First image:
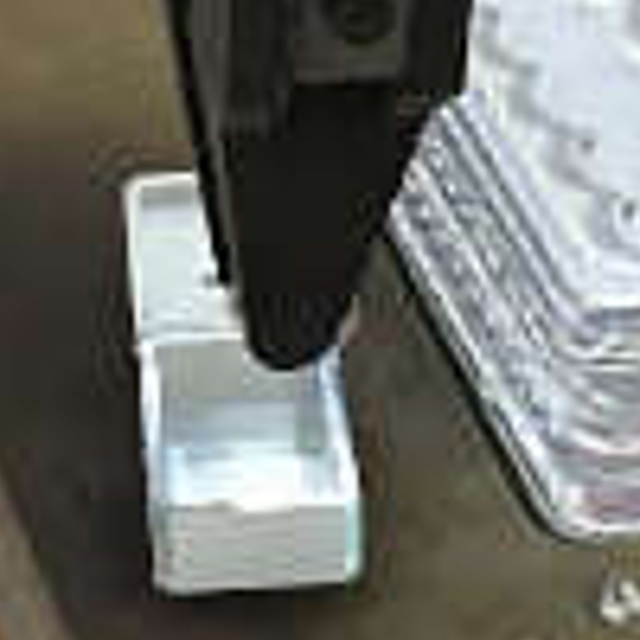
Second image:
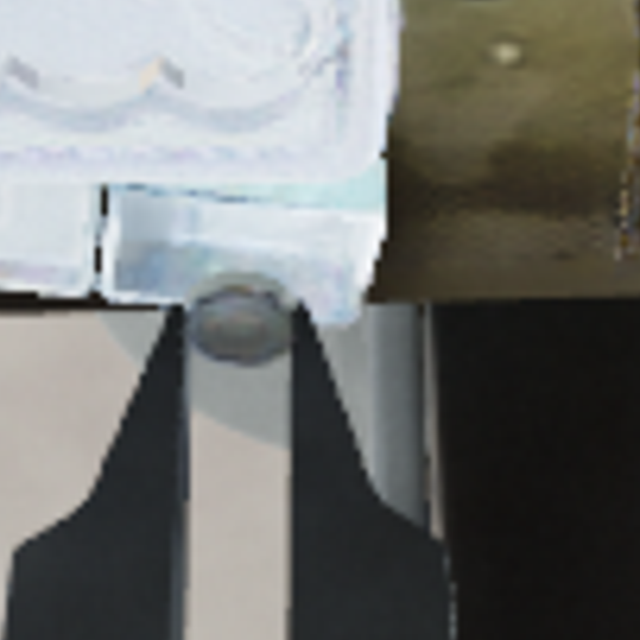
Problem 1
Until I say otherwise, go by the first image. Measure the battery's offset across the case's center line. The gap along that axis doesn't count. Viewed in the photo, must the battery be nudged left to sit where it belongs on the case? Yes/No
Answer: Yes
